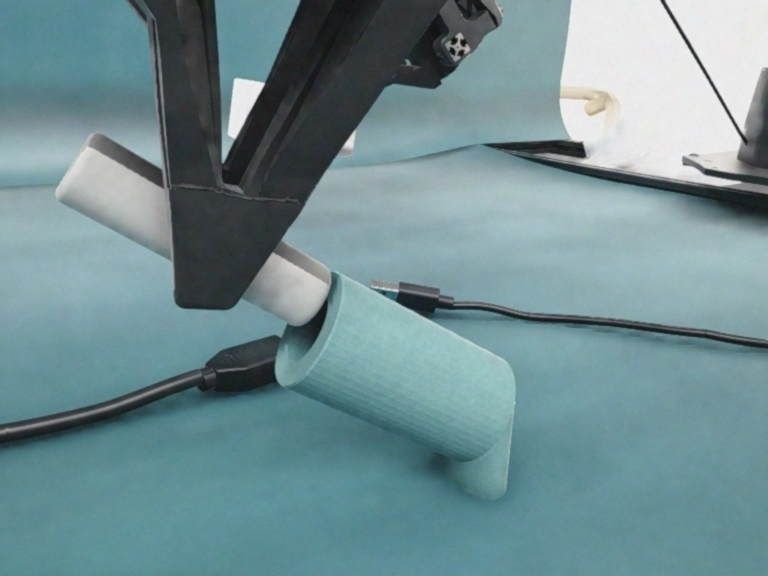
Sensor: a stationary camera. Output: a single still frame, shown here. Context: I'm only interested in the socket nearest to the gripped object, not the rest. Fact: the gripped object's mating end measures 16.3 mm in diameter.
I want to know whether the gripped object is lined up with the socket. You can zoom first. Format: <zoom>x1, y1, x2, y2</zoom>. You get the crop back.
<zoom>80, 90, 420, 430</zoom>
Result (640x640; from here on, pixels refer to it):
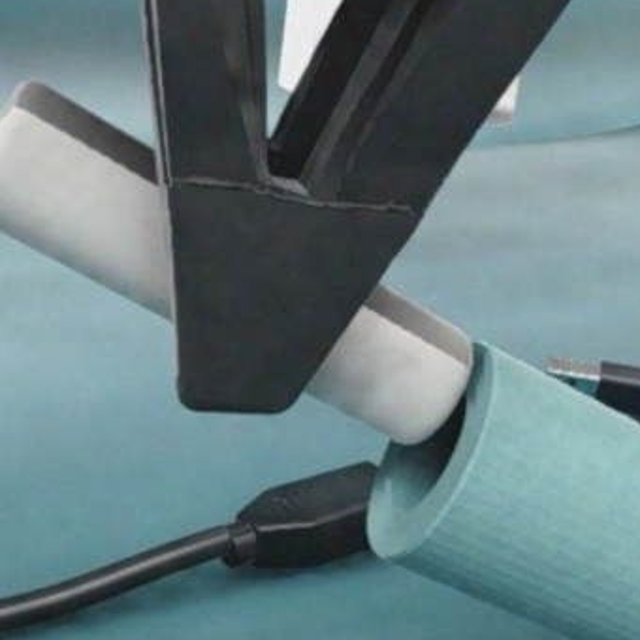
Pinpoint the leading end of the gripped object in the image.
(440, 392)
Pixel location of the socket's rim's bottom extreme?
(395, 511)
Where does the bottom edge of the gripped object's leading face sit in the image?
(409, 448)
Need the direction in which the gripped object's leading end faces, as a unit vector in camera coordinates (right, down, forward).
[0.77, 0.46, 0.44]
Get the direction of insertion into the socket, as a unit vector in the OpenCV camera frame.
[0.80, 0.43, 0.41]
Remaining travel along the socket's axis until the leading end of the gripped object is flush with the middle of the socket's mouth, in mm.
1.3 mm
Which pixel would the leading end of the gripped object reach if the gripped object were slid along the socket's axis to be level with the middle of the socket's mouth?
(449, 397)
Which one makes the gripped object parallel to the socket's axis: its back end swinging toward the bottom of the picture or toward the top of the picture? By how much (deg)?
down, 3 degrees
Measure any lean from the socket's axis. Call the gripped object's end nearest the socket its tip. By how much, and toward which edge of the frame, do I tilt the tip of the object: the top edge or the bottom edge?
3° toward the top edge
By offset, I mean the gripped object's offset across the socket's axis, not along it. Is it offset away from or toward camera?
Away
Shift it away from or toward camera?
Toward
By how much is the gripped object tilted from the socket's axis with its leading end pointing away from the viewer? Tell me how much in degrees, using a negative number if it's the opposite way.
2
